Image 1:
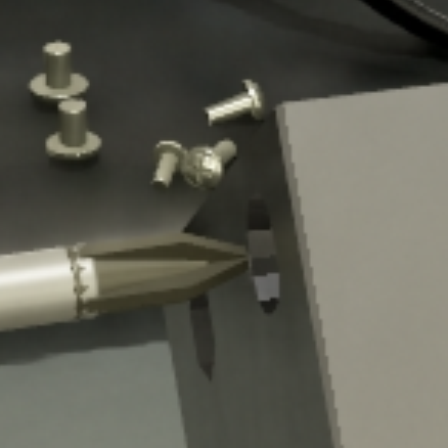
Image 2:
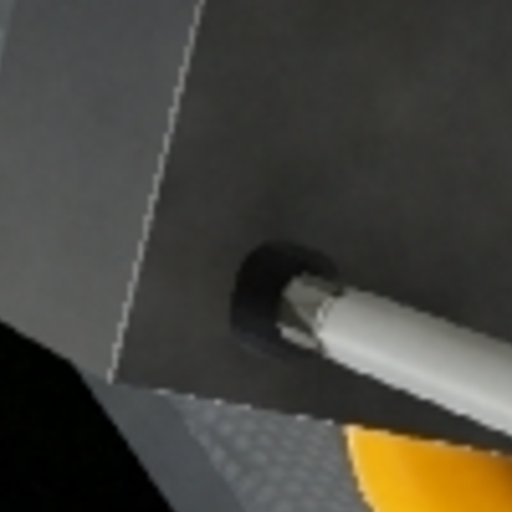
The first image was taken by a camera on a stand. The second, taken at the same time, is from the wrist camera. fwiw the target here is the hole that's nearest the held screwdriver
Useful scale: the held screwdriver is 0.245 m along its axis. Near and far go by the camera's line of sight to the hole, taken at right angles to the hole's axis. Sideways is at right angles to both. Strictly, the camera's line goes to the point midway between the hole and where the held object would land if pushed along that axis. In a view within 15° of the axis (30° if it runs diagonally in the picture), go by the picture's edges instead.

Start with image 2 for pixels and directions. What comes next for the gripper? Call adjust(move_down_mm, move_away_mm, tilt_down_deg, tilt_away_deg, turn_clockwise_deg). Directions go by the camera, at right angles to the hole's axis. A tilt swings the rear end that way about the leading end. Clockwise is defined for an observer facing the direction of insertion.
adjust(0.1, 0.2, 1, -1, 0)
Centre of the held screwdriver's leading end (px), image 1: [246, 258]
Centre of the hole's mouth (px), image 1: [263, 254]
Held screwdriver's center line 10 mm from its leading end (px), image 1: [118, 277]
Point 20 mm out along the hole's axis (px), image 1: [6, 287]
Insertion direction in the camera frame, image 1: [0.96, -0.12, 0.25]
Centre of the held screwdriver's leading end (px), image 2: [290, 301]
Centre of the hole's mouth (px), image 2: [285, 301]
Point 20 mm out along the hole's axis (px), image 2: [377, 341]
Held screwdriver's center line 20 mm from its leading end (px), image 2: [387, 339]
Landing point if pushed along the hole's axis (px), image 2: [284, 298]
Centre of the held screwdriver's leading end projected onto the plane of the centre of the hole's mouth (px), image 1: [263, 256]
